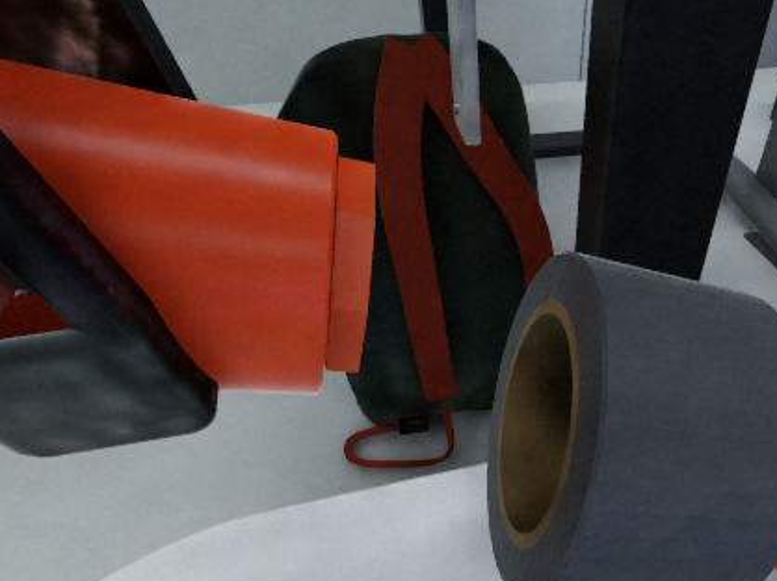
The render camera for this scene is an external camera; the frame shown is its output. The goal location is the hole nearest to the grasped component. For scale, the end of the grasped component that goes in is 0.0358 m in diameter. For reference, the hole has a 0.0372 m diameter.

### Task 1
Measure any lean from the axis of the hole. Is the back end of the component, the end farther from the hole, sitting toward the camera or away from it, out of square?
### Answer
Toward the camera
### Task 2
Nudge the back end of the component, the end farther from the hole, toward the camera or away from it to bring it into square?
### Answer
Away from it
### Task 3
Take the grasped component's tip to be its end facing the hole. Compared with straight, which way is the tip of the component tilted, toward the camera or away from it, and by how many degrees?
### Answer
Away from the camera, 3°
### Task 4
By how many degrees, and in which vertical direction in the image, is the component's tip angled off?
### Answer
4° up
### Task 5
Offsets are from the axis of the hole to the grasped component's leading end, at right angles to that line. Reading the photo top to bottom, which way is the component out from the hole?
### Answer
Toward the top
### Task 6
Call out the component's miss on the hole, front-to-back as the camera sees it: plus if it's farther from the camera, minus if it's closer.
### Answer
-5 mm
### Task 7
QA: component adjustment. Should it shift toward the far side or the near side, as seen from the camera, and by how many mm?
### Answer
Far side, 5 mm
